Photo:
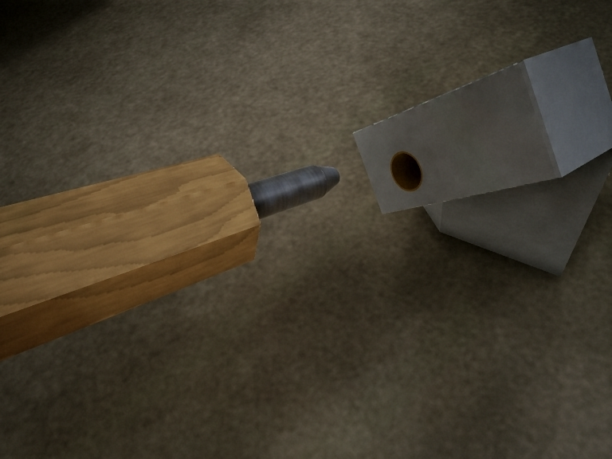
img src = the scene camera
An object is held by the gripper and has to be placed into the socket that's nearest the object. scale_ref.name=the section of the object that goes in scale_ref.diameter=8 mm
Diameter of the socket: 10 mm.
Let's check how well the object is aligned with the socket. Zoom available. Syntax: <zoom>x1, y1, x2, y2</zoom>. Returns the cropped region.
<zoom>230, 0, 470, 240</zoom>
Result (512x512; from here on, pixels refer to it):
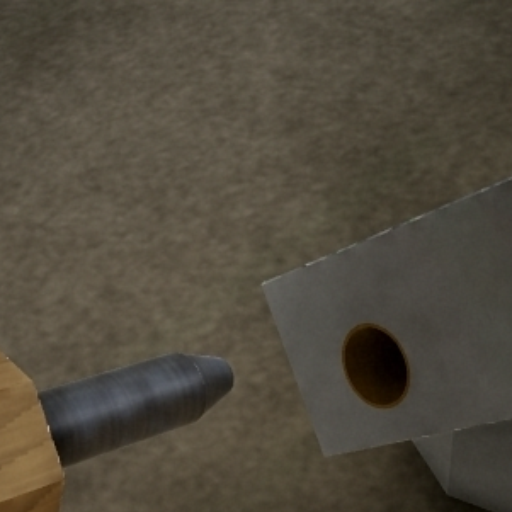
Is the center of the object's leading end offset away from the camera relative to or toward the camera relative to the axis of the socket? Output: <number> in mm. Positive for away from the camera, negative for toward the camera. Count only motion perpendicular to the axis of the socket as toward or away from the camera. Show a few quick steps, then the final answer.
Leading end at (222, 375), socket at (375, 366)
Gap along the axis ≈ 23.9 mm
Pushed straight in, it lands at (366, 316)
Its miss has a component of 11.6 px toward the camera
Scale that way ≈ 5.85 px/mm
Offset = 11.6 / 5.85 = 2.0 mm
Answer: -2.0
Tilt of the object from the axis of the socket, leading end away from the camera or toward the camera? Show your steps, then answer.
Leading end at (222, 375)
20 mm back along its center line: (79, 421)
If it were straight, that would be at (77, 433)
The difference has a component of 6.0 px toward the camera
At about 4.95 px/mm, that's 6.0 / 4.95 = 1.2 mm
Its tail end leans asin(1.2 / 20) = 3° that way, so its leading end points away from the camera
Answer: Away
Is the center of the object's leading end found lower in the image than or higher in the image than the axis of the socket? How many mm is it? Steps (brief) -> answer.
Leading end at (222, 375), socket at (375, 366)
Gap along the axis ≈ 23.9 mm
Pushed straight in, it lands at (366, 316)
Its miss has a component of 49.4 px up in the image
Scale that way ≈ 8.14 px/mm
Offset = 49.4 / 8.14 = 6.1 mm
Answer: Higher, 6.1 mm
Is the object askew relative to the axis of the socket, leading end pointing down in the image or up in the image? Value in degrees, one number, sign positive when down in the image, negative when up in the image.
3
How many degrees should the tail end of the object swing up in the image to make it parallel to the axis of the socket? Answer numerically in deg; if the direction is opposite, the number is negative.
-3
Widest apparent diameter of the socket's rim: 81 px
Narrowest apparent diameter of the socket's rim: 58 px
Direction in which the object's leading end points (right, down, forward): [0.75, -0.29, 0.59]
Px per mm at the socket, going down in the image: 8.1
